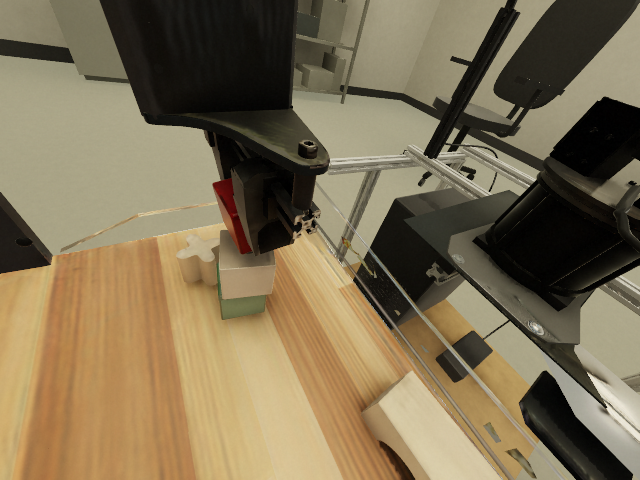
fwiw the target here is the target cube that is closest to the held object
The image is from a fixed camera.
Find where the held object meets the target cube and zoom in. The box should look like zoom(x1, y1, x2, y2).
zoom(160, 190, 300, 330)
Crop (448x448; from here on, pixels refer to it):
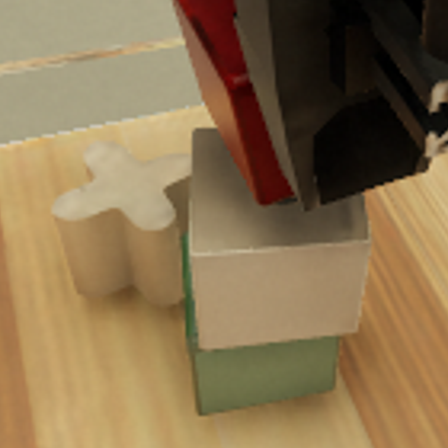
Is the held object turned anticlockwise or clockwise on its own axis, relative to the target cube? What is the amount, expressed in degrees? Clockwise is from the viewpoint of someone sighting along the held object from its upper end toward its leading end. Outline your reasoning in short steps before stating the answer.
Across its leading end, its midline runs from (230, 155) to (386, 99)
Matched to the target cube, that would run from (225, 137) to (393, 116)
So it's rolled about 17° anticlockwise
So: anticlockwise, 17 deg
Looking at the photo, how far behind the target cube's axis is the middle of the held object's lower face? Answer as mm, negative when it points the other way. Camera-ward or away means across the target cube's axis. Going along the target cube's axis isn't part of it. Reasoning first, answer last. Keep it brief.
Leading end at (311, 126), target cube at (279, 180)
Gap along the axis ≈ 5.4 mm
Pushed straight on, it lands at (310, 147)
Its miss has a component of 33.7 px away from the viewer
Scale that way ≈ 3.87 px/mm
Offset = 33.7 / 3.87 = 8.7 mm
So: 8.7
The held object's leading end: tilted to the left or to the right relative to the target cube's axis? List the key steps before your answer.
Leading end at (311, 126)
10 mm back along its center line: (305, 87)
If it were straight, that would be at (313, 84)
The difference has a component of 8.5 px to the left
At about 5.96 px/mm, that's 8.5 / 5.96 = 1.4 mm
Its upper end leans asin(1.4 / 10) = 8° that way, so its leading end points to the right
So: right
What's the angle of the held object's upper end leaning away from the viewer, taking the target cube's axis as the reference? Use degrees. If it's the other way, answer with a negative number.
-4
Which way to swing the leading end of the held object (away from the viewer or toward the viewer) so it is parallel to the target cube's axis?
toward
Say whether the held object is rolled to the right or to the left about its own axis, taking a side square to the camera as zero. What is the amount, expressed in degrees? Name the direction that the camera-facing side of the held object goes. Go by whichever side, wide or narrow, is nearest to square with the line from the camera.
right, 16 deg
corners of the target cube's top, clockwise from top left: (190, 125), (351, 121), (374, 241), (187, 255)
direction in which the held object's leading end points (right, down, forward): [-0.09, 0.65, 0.75]
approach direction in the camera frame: [-0.21, 0.71, 0.67]
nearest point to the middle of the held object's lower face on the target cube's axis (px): (279, 159)
